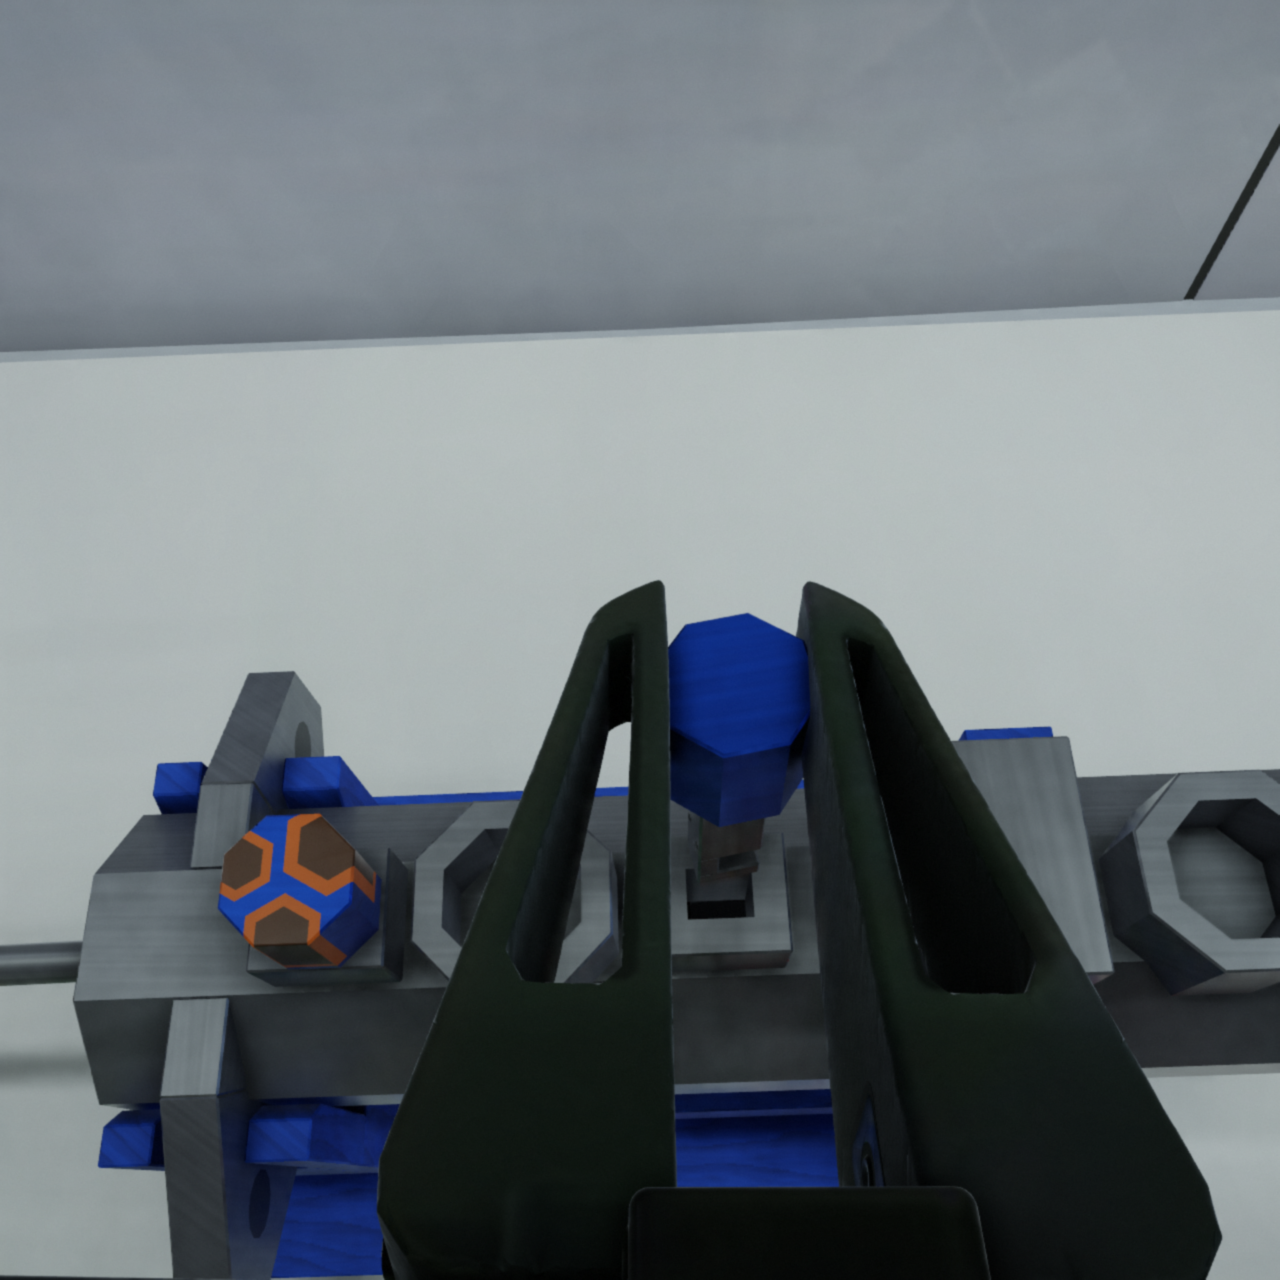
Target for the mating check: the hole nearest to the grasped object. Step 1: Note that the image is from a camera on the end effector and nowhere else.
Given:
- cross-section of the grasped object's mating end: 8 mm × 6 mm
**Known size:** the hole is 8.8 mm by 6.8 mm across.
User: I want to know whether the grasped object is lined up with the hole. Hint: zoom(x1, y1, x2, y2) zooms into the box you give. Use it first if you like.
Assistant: zoom(610, 680, 870, 940)
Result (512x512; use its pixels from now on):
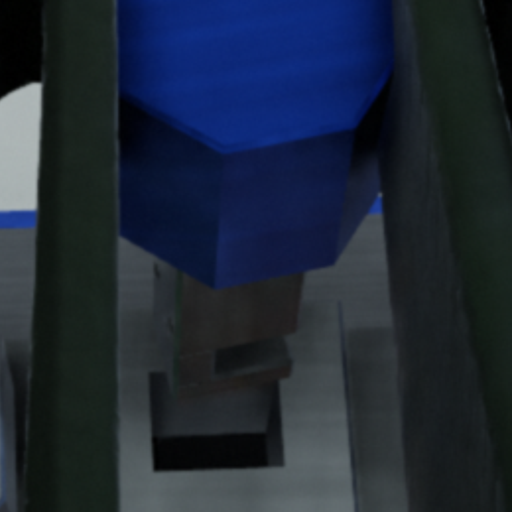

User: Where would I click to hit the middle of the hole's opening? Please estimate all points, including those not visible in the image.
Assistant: (215, 419)

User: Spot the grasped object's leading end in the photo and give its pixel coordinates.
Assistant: (222, 348)

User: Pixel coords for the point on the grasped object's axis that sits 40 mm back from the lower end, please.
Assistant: (247, 23)

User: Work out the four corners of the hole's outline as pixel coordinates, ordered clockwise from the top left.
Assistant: (147, 371), (278, 366), (285, 467), (152, 472)

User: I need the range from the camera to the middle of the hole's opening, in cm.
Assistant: 16.1 cm

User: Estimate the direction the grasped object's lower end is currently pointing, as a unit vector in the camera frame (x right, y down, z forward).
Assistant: [0.03, 0.56, 0.83]

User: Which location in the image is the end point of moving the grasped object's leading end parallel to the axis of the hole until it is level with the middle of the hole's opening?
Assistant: (220, 370)

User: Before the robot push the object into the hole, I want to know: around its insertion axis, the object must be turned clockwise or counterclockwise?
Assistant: Clockwise

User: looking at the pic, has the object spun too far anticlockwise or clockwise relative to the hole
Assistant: anticlockwise

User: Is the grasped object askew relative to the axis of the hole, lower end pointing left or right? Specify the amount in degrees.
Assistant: Left, 1°

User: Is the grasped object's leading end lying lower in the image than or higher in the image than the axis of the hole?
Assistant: Higher

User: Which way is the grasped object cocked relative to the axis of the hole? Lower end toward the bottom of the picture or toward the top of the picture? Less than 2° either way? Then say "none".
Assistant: Down

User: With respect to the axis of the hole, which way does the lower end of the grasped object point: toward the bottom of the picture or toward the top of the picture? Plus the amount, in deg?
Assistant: Down, 9°

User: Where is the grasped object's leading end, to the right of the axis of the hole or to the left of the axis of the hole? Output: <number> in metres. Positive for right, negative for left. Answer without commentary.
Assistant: 0.0004
